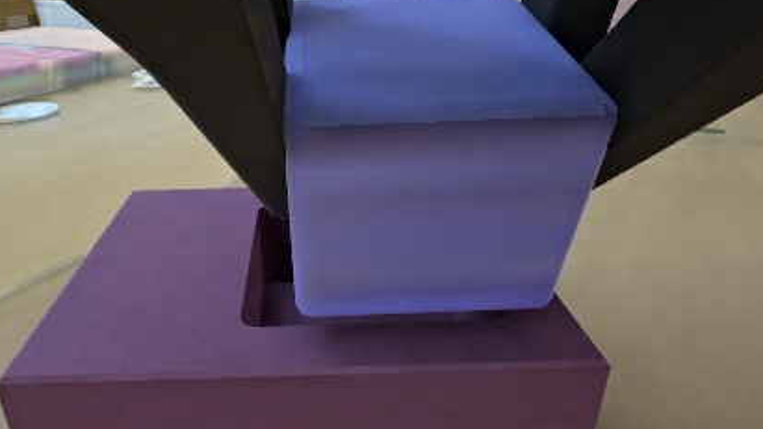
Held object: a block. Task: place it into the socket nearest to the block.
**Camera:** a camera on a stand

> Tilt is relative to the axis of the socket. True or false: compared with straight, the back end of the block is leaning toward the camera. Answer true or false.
true
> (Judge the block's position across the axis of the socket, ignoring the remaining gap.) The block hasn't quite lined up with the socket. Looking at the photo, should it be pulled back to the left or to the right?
It should be pulled back to the left.
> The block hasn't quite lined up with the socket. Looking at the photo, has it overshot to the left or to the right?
It has overshot to the right.
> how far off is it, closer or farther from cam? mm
closer, 3.8 mm
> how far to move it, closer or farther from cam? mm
farther, 3.8 mm
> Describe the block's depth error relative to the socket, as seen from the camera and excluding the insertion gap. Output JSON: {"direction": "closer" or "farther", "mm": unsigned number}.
{"direction": "closer", "mm": 3.8}
